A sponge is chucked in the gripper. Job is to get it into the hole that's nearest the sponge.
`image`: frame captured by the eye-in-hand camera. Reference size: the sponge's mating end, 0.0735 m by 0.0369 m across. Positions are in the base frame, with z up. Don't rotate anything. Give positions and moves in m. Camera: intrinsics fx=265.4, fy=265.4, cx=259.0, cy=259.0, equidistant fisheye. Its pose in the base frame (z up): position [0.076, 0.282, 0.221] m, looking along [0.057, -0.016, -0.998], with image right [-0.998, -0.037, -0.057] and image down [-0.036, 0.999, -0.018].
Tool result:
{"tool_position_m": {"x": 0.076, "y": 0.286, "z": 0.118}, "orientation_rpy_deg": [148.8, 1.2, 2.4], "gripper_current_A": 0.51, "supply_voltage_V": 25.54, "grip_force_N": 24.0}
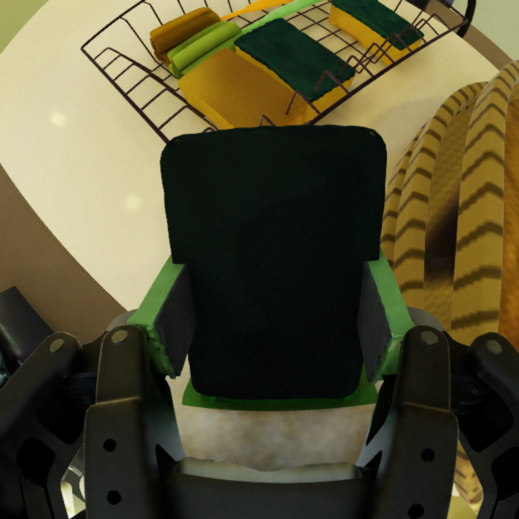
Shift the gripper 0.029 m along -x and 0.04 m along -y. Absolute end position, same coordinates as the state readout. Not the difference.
{"x": 0.047, "y": 0.246, "z": 0.118}
